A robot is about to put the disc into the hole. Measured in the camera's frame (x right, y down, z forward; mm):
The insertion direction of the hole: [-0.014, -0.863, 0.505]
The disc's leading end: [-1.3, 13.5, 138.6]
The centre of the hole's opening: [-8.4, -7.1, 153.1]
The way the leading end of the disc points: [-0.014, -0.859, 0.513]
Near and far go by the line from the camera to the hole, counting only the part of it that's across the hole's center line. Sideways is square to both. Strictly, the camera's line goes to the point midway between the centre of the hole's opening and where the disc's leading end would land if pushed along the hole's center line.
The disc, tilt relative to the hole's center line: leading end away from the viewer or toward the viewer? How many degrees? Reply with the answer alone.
Away, 1°

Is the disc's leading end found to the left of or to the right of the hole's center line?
Right

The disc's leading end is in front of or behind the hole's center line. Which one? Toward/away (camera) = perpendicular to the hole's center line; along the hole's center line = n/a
In front

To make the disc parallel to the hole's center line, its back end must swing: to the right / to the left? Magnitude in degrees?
0°
